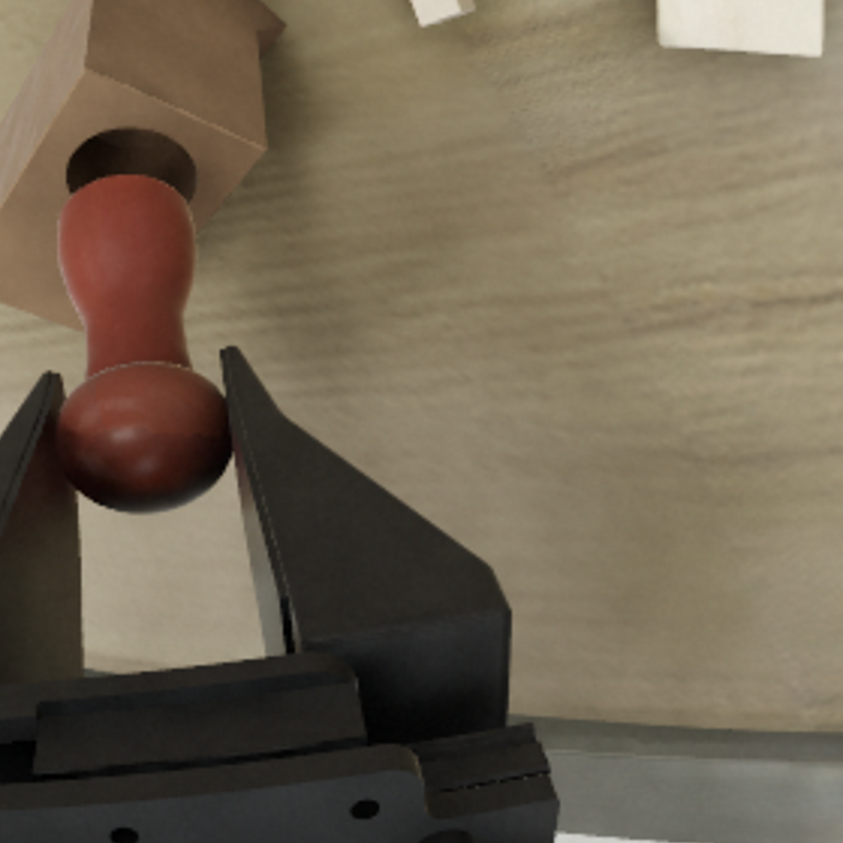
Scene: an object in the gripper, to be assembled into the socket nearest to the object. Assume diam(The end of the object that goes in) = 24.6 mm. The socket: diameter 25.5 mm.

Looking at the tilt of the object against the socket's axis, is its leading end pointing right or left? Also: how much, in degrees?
6° left
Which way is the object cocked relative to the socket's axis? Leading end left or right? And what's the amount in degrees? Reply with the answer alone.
6° left
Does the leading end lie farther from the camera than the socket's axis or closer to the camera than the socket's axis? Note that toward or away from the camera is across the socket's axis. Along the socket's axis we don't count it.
Closer
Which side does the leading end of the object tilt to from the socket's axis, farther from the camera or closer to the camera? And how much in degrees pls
0°
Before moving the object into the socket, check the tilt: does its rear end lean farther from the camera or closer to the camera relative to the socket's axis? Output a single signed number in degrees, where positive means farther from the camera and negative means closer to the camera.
0
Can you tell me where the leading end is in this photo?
[124, 222]
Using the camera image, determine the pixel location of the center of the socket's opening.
[131, 178]
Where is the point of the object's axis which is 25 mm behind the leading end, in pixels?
[134, 327]
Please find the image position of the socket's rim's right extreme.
[197, 183]
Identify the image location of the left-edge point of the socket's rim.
[65, 175]
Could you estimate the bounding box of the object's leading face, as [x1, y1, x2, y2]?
[57, 171, 191, 268]
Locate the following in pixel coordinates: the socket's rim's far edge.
[128, 226]
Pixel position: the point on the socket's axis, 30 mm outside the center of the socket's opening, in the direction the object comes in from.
[125, 293]
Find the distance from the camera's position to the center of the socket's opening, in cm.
20.6 cm
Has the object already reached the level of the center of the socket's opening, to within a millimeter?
No
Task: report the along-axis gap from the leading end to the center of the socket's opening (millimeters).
16
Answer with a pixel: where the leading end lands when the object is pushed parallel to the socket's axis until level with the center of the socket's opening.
[128, 164]
